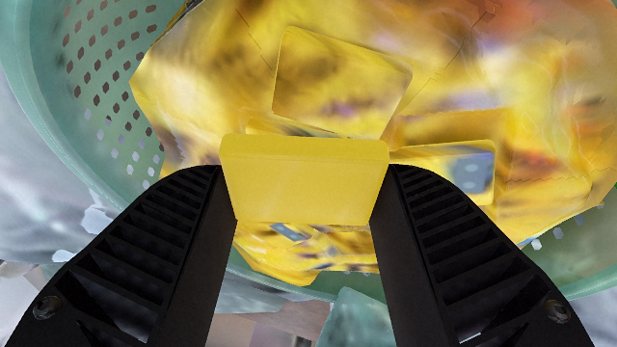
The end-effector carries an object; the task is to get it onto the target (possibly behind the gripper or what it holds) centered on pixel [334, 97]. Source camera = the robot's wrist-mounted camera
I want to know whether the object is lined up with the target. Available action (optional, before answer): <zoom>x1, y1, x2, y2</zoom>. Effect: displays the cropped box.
<zoom>80, 0, 410, 330</zoom>
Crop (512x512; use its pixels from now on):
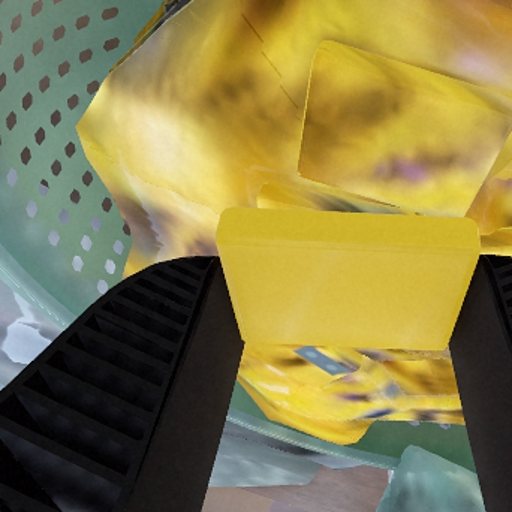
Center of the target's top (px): (394, 151)
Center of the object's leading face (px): (347, 271)
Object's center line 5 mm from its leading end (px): (346, 294)
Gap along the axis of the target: 30.4 mm
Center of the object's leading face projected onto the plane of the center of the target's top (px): (380, 159)
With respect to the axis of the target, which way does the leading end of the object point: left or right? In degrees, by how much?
Left, 11 degrees
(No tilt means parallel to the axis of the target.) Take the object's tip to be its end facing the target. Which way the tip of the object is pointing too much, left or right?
It points too much to the left.
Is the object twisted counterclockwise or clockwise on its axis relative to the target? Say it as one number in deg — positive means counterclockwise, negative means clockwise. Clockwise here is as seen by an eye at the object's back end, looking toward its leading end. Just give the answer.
9
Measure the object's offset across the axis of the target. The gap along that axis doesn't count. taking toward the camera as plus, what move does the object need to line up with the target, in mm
+3.1 mm
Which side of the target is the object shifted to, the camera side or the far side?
The far side, 3.1 mm.
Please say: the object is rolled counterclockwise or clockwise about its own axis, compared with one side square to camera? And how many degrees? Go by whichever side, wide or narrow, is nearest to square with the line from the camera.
0 degrees
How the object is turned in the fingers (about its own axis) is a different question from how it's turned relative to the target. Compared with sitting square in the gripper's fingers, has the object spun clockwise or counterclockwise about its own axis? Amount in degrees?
Clockwise, 2 degrees
